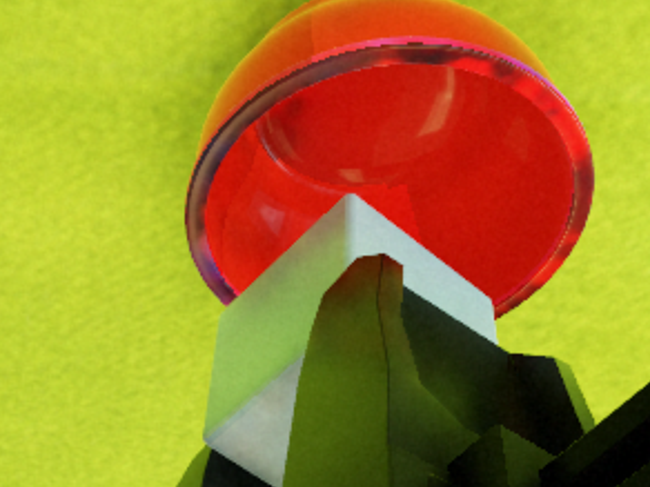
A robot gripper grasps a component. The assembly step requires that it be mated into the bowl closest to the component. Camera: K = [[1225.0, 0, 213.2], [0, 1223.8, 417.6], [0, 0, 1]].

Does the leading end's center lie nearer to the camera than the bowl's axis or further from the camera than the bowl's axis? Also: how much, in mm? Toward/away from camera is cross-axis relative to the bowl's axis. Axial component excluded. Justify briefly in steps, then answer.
Leading end at (352, 306), bowl at (387, 220)
Gap along the axis ≈ 3.7 mm
Pushed straight in, it lands at (350, 284)
Its miss has a component of 57.2 px further from the camera
Scale that way ≈ 6.02 px/mm
Offset = 57.2 / 6.02 = 9.5 mm
=> 9.5 mm further
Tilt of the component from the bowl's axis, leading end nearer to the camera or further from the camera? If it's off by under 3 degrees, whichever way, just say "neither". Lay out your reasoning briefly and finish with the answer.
If it were straight, the component would be seen about 46° from end-on
It's seen about 37° from end-on
Its tail end leans 46 - 37 = 9° nearer to the camera, so its leading end points further from the camera
=> Further
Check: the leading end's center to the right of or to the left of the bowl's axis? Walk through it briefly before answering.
Leading end at (352, 306), bowl at (387, 220)
Gap along the axis ≈ 3.7 mm
Pushed straight in, it lands at (350, 284)
Its miss has a component of 46.1 px to the left
Scale that way ≈ 8.43 px/mm
Offset = 46.1 / 8.43 = 5.5 mm
=> Left
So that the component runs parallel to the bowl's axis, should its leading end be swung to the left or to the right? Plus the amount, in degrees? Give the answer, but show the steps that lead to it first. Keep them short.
Leading end at (352, 306)
10 mm back along its center line: (352, 358)
If it were straight, that would be at (360, 368)
The difference has a component of 6.1 px to the left
At about 8.71 px/mm, that's 6.1 / 8.71 = 0.7 mm
Its tail end leans asin(0.7 / 10) = 4° that way, so its leading end points to the right
=> 4 degrees left
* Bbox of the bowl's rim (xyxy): [205, 65, 572, 342]
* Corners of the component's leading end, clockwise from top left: (216, 314), (350, 185), (494, 297), (354, 409)
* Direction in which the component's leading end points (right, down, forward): [0.09, -0.67, 0.74]
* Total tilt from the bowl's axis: 11 degrees
